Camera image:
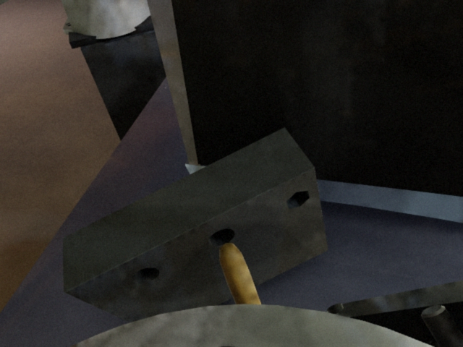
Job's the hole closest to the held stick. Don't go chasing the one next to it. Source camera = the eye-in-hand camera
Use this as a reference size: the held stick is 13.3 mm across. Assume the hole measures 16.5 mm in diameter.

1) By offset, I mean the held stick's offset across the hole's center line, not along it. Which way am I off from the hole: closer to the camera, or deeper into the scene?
Closer to the camera.
